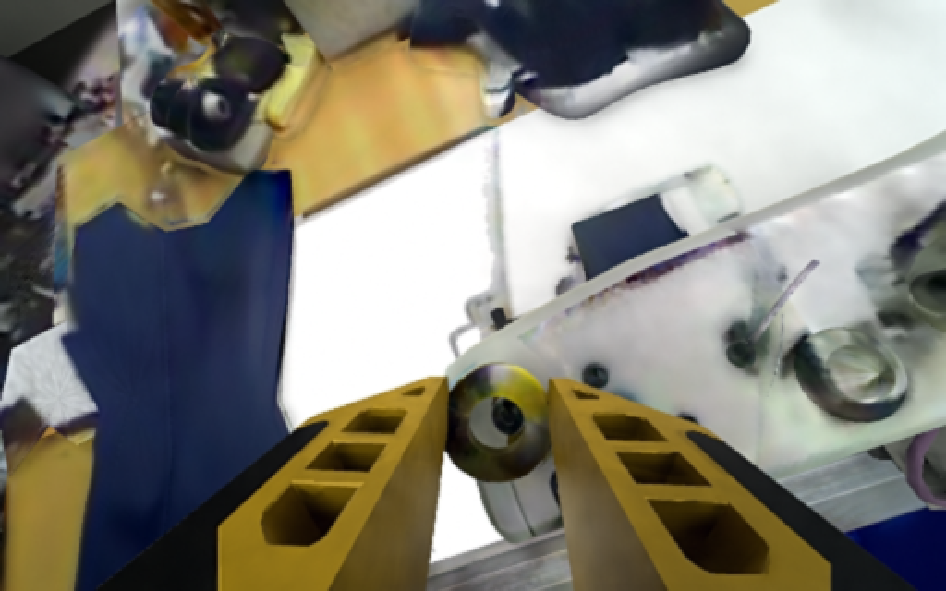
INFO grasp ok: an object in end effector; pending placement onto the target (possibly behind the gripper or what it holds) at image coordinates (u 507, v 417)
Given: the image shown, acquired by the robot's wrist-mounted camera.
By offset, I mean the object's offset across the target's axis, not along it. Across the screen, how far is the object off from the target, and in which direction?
3.6 mm to the left
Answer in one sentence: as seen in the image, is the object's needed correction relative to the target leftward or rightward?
Its needed correction is rightward.
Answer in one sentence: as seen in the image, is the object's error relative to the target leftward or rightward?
Its error is leftward.
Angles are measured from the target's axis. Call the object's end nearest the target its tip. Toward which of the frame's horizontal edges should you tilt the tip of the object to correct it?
Toward the bottom edge
